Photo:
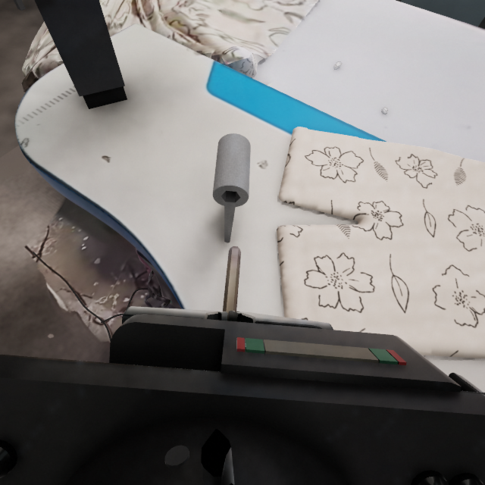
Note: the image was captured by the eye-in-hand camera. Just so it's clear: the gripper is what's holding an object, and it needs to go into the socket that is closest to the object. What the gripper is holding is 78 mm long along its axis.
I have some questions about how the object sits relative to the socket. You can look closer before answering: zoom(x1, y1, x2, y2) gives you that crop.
zoom(180, 160, 320, 300)
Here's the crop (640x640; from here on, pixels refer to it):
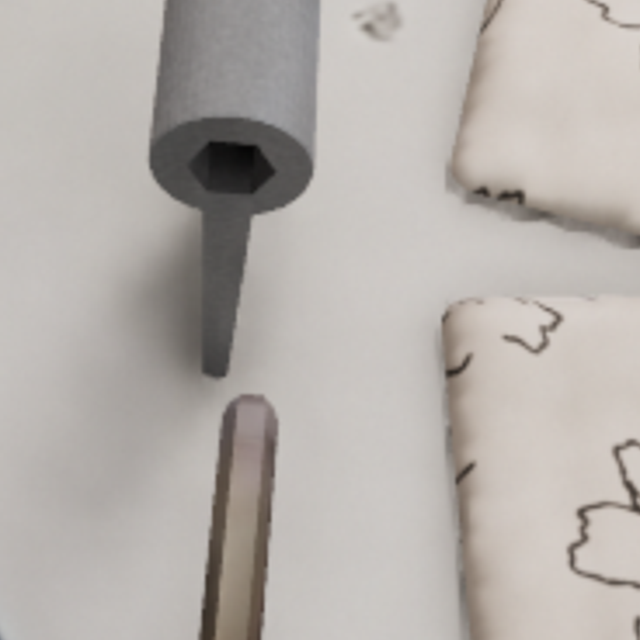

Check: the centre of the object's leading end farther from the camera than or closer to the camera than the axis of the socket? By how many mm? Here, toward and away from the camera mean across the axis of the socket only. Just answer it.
farther, 2 mm

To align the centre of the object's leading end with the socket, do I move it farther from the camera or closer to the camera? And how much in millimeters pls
closer, 2 mm

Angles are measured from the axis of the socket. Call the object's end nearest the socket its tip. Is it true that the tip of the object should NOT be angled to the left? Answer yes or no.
no

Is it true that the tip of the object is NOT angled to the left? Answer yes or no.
yes

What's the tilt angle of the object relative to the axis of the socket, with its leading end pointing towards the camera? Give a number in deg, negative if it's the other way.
-0.9

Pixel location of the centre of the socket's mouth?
x=231, y=168

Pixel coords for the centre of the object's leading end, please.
x=251, y=403

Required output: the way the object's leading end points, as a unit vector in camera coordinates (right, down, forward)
[0.07, -0.87, 0.49]

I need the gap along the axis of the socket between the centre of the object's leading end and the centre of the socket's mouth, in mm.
33 mm
